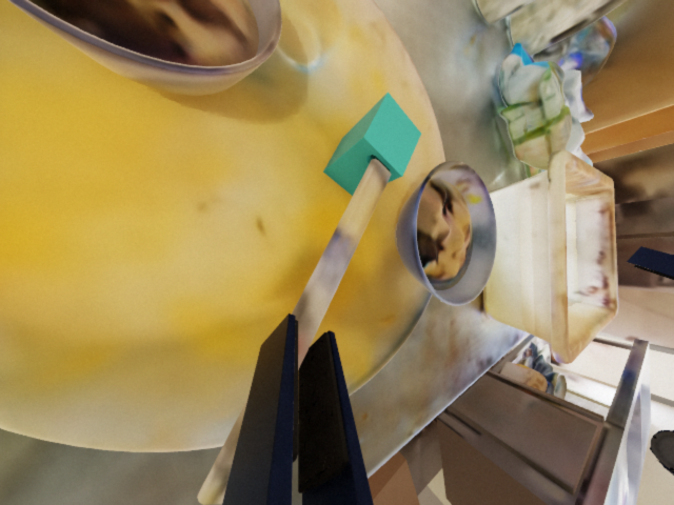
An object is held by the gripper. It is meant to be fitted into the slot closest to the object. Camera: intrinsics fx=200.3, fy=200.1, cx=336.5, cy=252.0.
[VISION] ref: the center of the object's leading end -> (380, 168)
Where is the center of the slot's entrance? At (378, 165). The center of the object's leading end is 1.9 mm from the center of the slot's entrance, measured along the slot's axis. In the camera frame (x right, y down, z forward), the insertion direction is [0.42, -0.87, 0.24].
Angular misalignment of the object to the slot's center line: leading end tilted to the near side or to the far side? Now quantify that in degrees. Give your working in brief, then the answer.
If it were straight, the object would be seen about 51° from end-on
It's seen about 51° from end-on
Its rear end leans 51 - 51 = 0°
Final answer: 0°
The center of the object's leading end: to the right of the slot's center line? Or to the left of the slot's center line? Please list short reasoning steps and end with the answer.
Leading end at (380, 168), slot at (378, 165)
Gap along the axis ≈ 1.9 mm
Pushed straight in, it lands at (382, 166)
Its miss has a component of 3.3 px right
Scale that way ≈ 1.44 px/mm
Offset = 3.3 / 1.44 = 2.3 mm
Final answer: Right
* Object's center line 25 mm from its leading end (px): (366, 197)
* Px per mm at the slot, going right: 1.4
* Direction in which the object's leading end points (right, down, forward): [0.43, -0.87, 0.24]
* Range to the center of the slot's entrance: 15.5 cm
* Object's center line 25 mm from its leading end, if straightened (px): (366, 197)
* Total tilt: 1°
